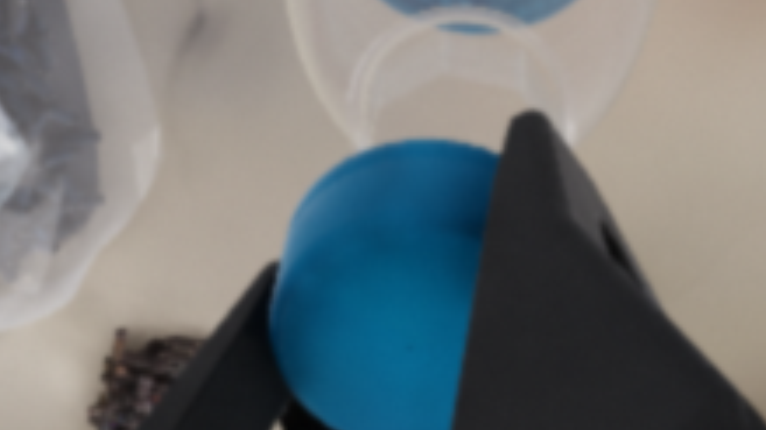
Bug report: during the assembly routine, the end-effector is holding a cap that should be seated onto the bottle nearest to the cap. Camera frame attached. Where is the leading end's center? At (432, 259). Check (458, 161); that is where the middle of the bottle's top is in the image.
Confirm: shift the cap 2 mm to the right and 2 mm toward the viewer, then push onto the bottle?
No. Swing the cap's rear end 6.2° toward the viewer, pivoting on its leading end. Then make that move, and push it straight on.
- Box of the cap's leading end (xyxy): [286, 136, 578, 370]
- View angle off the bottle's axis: 28.0°
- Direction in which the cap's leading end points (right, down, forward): [0.01, -0.46, 0.89]
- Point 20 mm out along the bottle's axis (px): (452, 247)

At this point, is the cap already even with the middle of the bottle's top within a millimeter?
No
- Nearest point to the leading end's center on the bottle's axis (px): (452, 243)
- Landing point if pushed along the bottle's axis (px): (440, 176)
